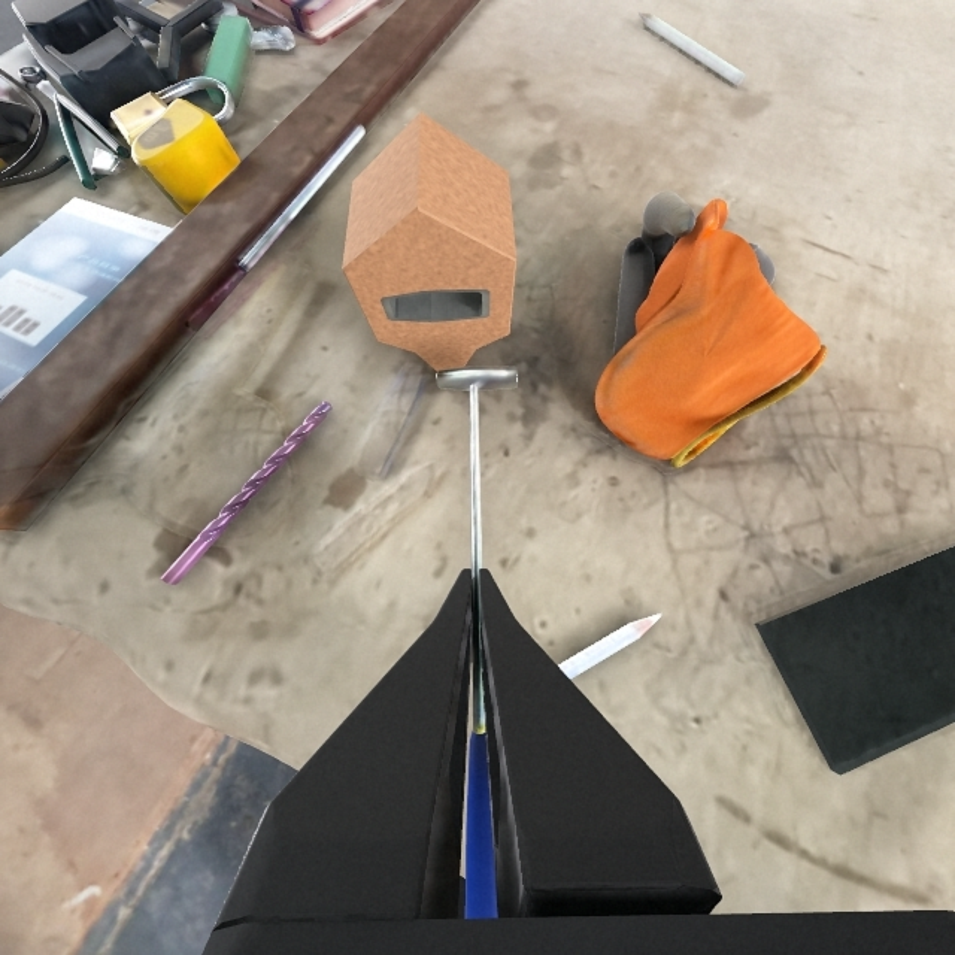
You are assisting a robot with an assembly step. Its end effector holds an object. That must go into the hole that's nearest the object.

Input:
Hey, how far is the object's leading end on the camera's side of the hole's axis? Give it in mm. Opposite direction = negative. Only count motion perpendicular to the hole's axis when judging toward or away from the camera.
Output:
-12.8
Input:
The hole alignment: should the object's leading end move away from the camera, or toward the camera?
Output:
toward
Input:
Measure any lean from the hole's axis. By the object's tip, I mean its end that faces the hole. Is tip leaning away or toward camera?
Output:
away
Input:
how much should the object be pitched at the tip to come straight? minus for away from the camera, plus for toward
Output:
+5.9°
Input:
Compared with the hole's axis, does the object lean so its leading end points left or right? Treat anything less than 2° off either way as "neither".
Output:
neither
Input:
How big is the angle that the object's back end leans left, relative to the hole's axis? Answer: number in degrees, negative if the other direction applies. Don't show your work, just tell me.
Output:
0.9
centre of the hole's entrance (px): [436, 306]
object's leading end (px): [477, 369]
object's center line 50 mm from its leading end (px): [479, 462]
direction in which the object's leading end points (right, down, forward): [-0.02, -0.92, 0.38]
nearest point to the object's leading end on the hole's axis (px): [436, 350]
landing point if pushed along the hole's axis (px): [475, 328]
